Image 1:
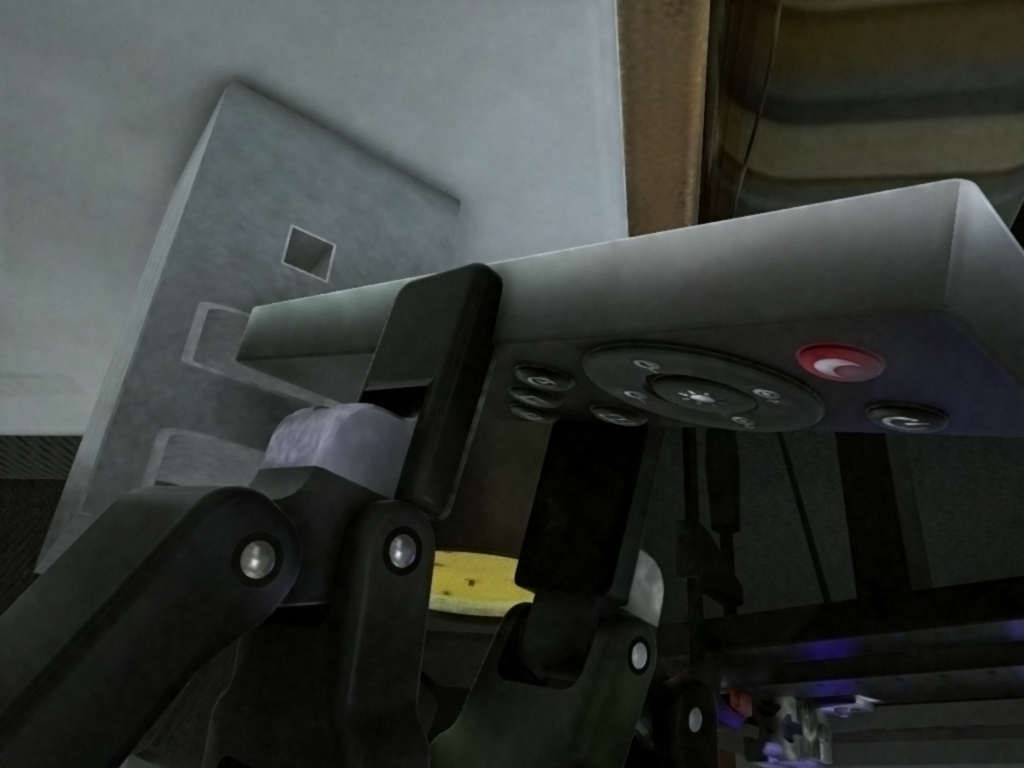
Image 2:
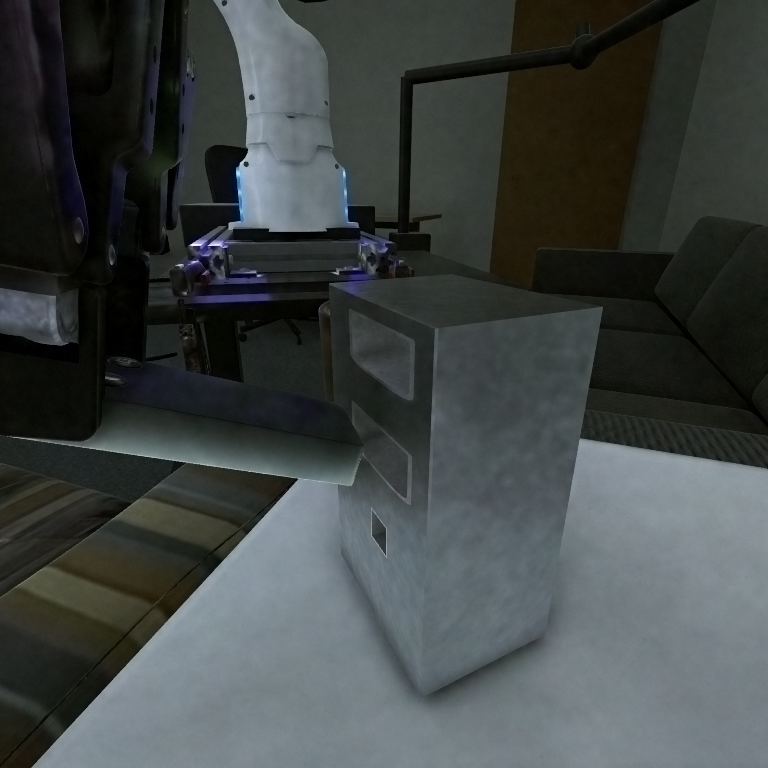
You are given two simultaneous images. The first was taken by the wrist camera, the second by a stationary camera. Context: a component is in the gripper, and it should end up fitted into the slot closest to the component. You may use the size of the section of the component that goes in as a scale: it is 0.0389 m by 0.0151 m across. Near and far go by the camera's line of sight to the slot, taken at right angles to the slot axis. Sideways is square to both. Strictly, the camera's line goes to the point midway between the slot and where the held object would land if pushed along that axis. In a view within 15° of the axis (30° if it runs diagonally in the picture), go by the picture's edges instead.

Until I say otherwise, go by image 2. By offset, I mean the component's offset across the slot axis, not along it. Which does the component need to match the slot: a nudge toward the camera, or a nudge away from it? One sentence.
It needs a nudge toward the camera.

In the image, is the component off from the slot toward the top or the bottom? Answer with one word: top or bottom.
top

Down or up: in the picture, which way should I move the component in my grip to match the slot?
down

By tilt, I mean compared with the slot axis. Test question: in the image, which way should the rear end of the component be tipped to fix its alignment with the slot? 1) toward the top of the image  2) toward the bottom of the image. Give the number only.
2

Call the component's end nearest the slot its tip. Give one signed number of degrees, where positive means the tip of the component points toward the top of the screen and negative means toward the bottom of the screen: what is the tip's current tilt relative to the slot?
-22.0
